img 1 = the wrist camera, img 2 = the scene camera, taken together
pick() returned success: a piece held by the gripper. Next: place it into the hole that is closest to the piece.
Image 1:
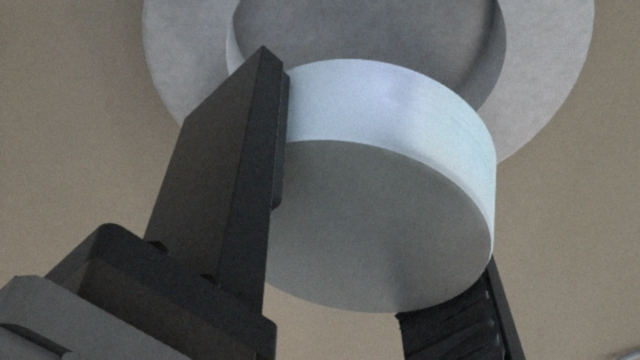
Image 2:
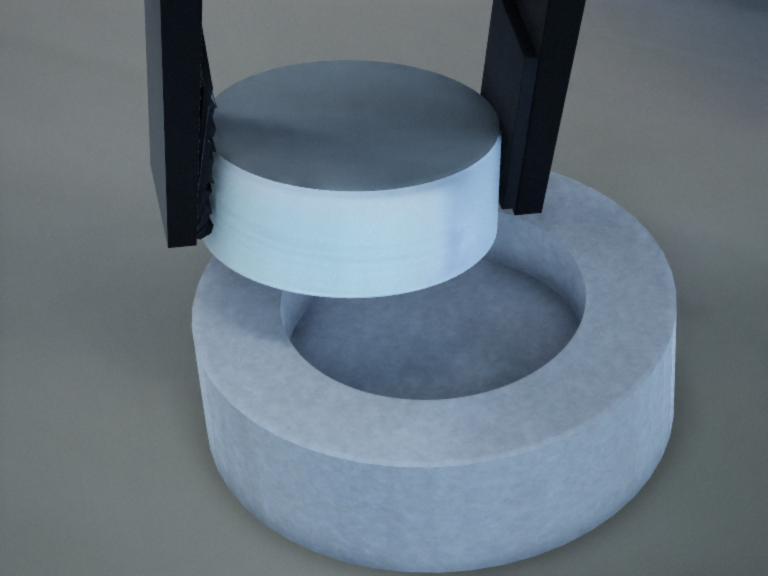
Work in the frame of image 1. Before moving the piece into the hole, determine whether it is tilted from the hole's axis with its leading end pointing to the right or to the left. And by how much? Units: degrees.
10 deg right
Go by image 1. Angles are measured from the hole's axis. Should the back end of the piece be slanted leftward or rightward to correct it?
It should be slanted rightward.
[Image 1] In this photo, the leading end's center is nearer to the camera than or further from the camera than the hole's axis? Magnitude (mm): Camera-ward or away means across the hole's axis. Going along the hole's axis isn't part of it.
22.2 mm further
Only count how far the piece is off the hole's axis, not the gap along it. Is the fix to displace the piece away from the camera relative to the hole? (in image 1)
No
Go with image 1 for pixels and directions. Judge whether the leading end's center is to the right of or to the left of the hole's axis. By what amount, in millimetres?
1.9 mm left
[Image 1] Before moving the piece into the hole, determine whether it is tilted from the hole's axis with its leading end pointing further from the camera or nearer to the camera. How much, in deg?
0 deg
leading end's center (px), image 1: (362, 161)
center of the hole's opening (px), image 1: (364, 63)
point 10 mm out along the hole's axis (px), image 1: (366, 88)
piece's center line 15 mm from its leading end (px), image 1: (354, 204)
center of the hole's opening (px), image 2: (432, 297)
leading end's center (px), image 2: (348, 223)
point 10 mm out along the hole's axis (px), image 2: (430, 263)
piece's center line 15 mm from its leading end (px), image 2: (349, 166)
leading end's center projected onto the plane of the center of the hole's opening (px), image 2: (352, 268)
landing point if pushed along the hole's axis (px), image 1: (360, 126)
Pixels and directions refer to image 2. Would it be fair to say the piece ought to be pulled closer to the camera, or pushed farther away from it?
pulled
